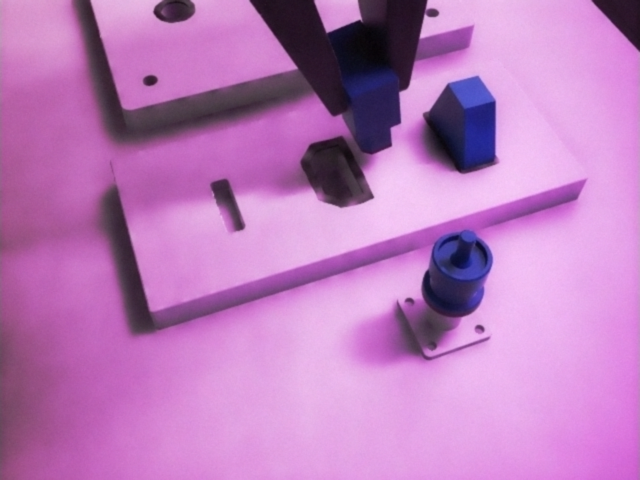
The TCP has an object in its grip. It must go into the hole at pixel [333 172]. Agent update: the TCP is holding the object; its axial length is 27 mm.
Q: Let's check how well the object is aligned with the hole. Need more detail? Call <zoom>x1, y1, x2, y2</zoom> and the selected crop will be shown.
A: <zoom>210, 0, 490, 280</zoom>
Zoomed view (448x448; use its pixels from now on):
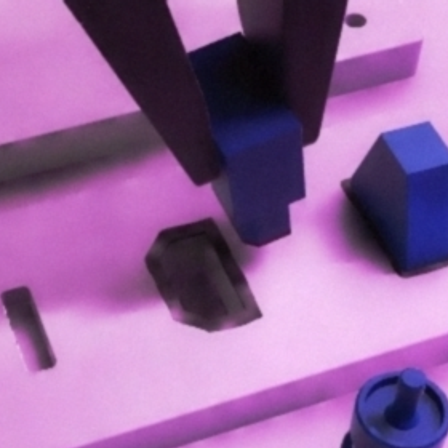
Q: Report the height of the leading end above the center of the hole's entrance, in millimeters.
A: 5.7 mm
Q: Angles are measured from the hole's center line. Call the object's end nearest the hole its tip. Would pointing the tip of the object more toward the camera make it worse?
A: No
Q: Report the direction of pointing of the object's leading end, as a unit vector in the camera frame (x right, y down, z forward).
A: [0.14, 0.48, 0.87]
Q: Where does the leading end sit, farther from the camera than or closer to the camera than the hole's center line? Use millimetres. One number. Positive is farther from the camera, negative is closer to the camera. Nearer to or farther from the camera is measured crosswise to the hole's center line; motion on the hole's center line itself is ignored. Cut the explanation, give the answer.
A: +10.7
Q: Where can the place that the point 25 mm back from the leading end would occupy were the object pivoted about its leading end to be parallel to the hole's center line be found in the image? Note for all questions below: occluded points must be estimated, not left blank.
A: [258, 86]
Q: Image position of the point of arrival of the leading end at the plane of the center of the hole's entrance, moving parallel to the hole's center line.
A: [246, 230]
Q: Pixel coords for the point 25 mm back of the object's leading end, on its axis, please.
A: [234, 100]
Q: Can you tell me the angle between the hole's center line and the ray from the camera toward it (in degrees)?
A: 40°
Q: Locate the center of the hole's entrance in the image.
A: [198, 276]
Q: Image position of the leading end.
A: [248, 206]
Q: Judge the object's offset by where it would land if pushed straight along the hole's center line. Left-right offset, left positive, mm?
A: -7.6 mm
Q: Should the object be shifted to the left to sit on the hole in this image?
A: Yes
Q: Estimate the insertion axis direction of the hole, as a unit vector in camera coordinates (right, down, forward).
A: [0.00, 0.57, 0.82]
